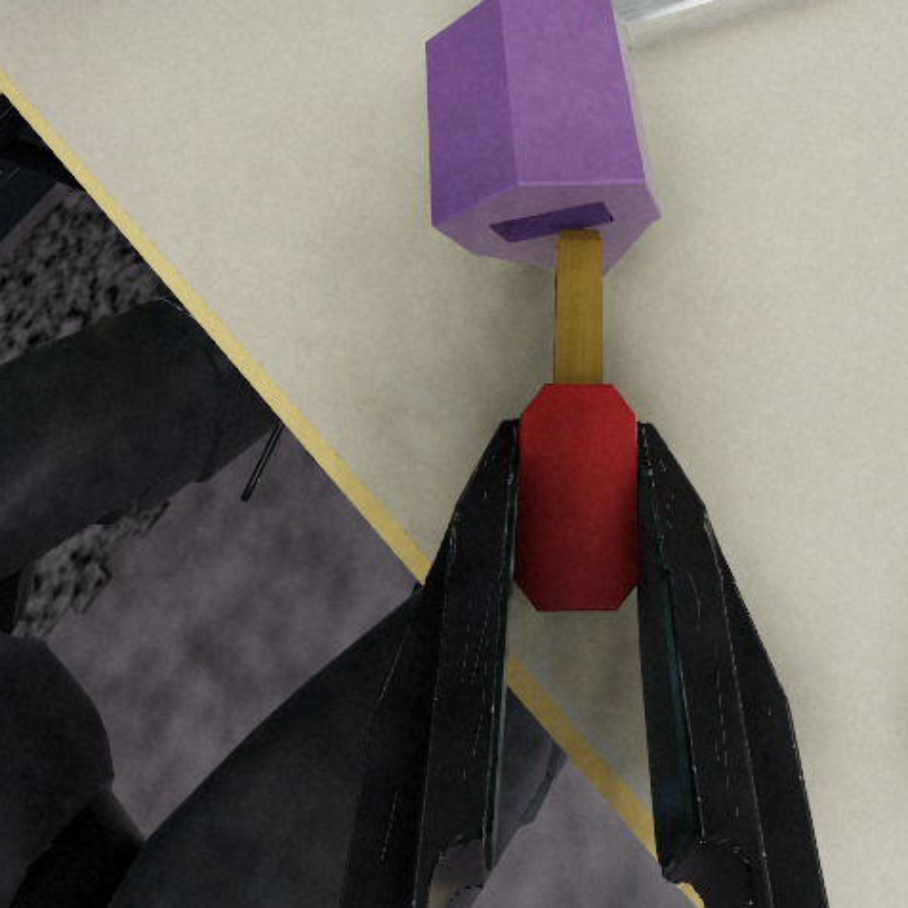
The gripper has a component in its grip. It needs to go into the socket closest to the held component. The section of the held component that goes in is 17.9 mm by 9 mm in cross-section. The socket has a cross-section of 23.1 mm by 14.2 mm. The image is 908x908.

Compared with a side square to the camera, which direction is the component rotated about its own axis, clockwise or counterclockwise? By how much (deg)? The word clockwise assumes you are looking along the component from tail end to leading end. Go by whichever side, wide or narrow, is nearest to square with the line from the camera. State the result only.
Clockwise, 2°
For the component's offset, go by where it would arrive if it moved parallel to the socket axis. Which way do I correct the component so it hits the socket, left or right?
left
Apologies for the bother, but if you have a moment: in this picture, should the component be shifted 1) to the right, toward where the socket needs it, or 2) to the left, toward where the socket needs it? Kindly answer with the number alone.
2
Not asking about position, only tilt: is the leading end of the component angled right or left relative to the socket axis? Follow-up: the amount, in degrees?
Right, 8°
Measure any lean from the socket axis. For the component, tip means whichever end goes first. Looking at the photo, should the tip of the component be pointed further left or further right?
It should be pointed further left.
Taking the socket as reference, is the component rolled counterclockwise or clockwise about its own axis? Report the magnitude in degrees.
Clockwise, 16°
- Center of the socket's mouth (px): [553, 223]
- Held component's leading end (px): [579, 230]
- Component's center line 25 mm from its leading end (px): [578, 365]
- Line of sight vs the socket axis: 72°
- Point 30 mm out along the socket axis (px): [572, 384]
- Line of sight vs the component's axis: 73°
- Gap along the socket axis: 2.2 mm
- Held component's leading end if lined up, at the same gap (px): [554, 233]
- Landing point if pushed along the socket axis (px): [577, 219]
